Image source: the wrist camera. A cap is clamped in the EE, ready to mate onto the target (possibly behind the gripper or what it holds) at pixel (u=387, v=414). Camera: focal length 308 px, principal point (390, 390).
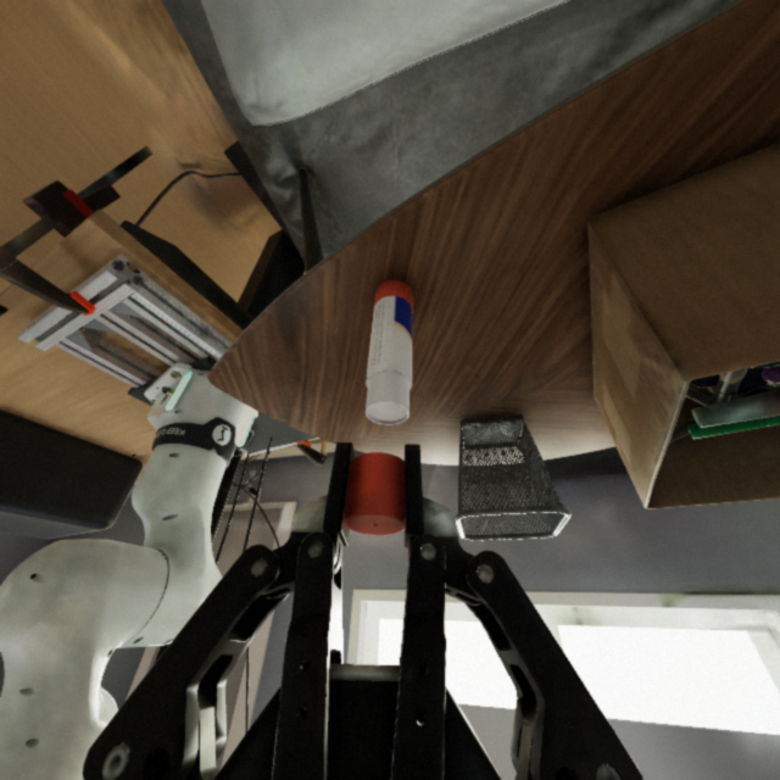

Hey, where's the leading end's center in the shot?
(379, 467)
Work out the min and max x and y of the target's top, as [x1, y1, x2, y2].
[365, 402, 409, 424]
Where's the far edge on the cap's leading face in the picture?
(378, 480)
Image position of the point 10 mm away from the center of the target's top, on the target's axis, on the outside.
(386, 431)
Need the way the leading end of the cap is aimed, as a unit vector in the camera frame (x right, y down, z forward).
[0.04, -0.73, 0.68]
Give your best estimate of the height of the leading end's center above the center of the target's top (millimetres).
29.9 mm
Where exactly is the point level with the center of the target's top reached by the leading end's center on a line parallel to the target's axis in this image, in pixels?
(382, 412)
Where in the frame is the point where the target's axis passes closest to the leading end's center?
(384, 469)
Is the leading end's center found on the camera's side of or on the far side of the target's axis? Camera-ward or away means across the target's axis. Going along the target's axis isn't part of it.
Camera's side
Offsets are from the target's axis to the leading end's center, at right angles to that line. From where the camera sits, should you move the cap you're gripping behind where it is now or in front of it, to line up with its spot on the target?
Behind
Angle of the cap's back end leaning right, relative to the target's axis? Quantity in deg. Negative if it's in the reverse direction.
-0.3
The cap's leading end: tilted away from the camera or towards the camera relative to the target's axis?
Away
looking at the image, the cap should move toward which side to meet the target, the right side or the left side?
the right side
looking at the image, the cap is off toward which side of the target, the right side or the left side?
the left side
